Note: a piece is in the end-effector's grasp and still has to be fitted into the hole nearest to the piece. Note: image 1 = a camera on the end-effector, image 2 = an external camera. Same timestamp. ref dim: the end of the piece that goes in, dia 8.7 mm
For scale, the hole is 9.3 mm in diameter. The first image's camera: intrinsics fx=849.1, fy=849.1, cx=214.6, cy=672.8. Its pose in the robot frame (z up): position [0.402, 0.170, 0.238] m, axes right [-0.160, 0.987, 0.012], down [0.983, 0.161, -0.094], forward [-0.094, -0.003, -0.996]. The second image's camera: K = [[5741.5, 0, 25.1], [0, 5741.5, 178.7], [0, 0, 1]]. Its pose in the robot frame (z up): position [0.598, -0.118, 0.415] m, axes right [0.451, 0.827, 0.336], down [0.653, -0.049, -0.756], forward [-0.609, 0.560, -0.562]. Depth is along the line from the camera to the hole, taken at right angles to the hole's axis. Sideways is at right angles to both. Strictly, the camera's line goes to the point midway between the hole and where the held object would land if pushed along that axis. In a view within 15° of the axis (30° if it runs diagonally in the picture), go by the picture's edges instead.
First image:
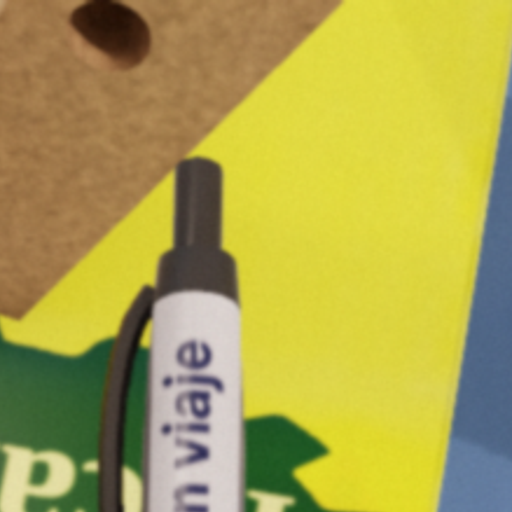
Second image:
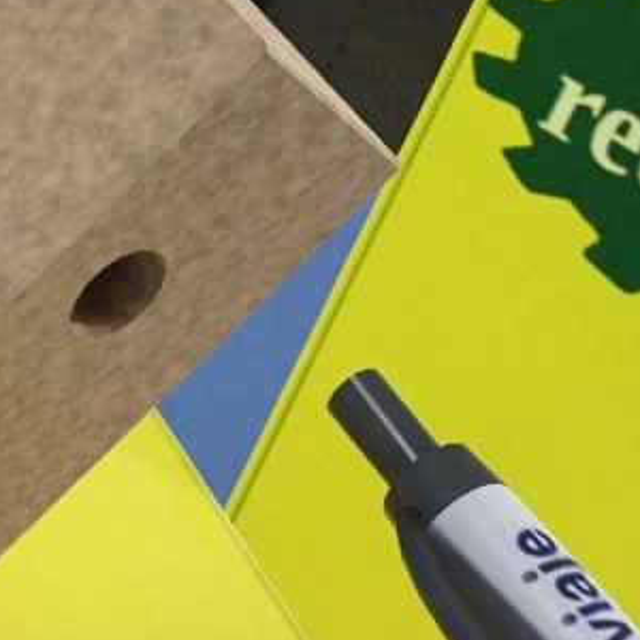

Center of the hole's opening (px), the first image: (108, 37)
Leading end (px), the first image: (198, 172)
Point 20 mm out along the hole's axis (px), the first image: (102, 208)
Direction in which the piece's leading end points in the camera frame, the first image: [0.02, -1.00, 0.04]
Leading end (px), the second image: (353, 391)
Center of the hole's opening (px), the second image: (118, 294)
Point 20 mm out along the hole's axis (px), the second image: (263, 460)
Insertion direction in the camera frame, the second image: [-0.56, -0.64, 0.53]
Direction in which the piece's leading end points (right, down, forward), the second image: [-0.55, -0.68, 0.49]
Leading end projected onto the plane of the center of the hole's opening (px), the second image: (225, 249)
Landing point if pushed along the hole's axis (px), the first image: (203, 18)

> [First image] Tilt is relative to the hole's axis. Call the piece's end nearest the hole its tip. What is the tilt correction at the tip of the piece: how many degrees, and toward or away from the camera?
3.1° away from the camera

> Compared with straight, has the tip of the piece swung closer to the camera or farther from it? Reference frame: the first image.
closer

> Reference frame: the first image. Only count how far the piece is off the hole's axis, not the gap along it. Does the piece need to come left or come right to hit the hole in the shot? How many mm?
Left, 10 mm

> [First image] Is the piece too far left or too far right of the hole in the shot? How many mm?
Right, 10 mm

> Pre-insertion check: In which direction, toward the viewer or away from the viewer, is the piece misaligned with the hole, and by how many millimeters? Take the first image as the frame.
Toward the viewer, 4 mm
